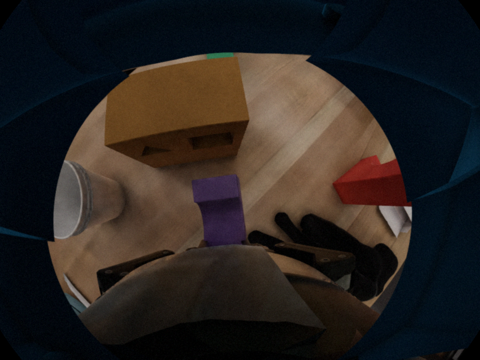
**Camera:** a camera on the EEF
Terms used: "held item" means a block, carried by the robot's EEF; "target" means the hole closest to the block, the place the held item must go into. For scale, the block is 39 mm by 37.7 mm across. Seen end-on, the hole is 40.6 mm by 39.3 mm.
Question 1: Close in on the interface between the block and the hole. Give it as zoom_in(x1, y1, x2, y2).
zoom_in(110, 110, 280, 280)
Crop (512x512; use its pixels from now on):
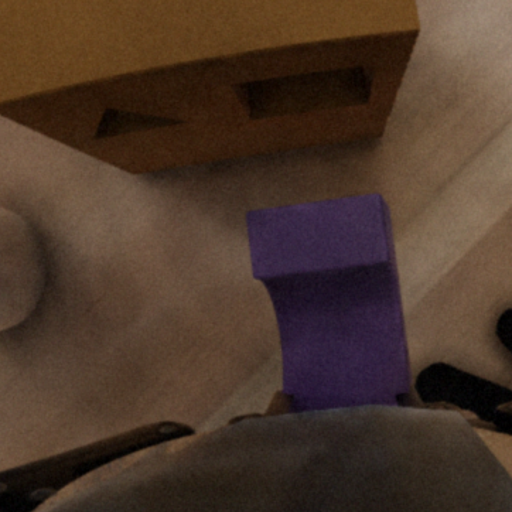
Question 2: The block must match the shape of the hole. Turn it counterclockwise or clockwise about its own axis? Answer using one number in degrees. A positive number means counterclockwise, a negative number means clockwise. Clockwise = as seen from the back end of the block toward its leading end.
-8
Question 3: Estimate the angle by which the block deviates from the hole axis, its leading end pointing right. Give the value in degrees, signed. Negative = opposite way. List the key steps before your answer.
Leading end at [323, 207]
50 mm back along its center line: [345, 372]
If it were straight, that would be at [348, 371]
The difference has a component of 3.6 px left
At about 3.34 px/mm, that's 3.6 / 3.34 = 1.1 mm
Its back end leans asin(1.1 / 50) = 1° that way, so its leading end points right
Answer: 1
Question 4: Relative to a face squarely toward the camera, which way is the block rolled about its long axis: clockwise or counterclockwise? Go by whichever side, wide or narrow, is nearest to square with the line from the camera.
counterclockwise
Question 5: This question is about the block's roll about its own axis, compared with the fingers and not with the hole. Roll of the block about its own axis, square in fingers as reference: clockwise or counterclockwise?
counterclockwise
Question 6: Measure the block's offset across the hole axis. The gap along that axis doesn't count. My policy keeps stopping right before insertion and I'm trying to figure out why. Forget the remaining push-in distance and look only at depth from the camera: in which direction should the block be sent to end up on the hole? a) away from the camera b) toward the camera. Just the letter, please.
b
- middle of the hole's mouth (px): [306, 94]
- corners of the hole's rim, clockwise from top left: [229, 84], [376, 64], [368, 103], [251, 120]
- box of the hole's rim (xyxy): [229, 64, 376, 120]
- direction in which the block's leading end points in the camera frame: [-0.13, -0.99, 0.08]
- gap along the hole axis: 33.4 mm
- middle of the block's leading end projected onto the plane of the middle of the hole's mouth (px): [308, 100]
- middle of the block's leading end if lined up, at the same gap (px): [321, 205]
